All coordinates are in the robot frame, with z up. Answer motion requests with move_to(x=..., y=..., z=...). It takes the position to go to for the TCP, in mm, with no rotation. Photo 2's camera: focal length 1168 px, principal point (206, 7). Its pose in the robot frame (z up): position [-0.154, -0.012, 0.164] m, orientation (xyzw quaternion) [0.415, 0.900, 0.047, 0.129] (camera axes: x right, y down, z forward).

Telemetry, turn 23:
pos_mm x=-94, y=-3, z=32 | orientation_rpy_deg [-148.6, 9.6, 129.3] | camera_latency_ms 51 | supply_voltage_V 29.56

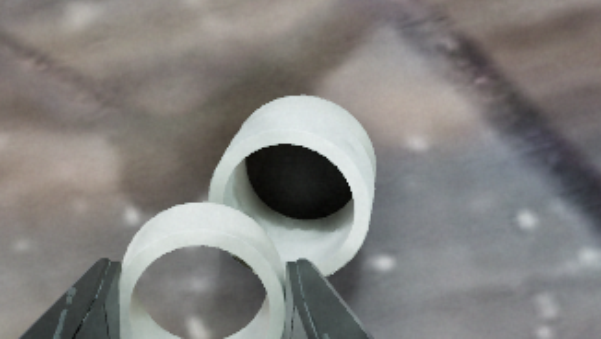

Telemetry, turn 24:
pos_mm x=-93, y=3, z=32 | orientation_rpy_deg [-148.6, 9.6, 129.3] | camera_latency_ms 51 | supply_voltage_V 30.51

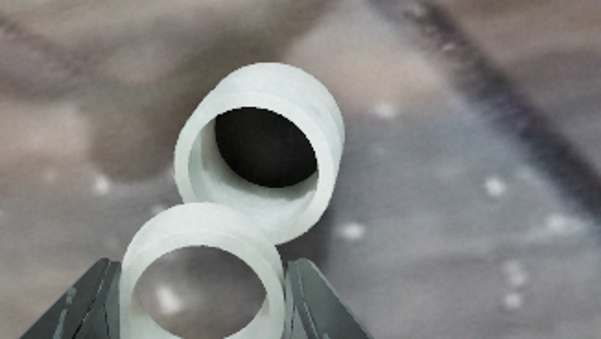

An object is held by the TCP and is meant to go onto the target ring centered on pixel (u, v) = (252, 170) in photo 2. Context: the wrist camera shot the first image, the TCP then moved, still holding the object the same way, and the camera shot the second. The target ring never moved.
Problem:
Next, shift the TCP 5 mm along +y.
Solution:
move_to(x=-93, y=8, z=32)

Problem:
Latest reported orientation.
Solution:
[-148.6, 9.6, 129.3]
